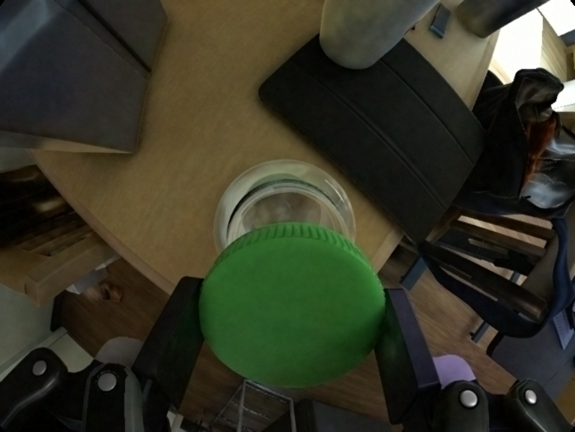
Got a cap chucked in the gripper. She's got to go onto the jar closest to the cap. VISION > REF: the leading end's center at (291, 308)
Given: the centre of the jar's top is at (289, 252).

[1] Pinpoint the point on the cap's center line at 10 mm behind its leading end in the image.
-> (291, 325)
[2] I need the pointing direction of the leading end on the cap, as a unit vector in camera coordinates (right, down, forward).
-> [0.02, -0.20, 0.98]
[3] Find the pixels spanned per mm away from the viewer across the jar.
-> 2.6
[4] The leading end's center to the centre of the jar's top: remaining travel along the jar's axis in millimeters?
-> Unclear when looking along the axis: roughly 5 to 16 mm. A look from the side would settle it.
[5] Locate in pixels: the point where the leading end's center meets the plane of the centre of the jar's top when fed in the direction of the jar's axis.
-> (289, 291)
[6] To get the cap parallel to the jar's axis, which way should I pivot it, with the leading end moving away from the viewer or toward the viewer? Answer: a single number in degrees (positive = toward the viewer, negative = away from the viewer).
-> -5
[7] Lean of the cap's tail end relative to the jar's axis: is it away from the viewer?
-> Yes
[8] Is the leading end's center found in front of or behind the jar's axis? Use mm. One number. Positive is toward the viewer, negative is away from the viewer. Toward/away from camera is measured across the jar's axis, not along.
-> -16
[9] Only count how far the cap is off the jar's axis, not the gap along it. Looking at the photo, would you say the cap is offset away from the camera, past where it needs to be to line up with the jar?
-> Yes
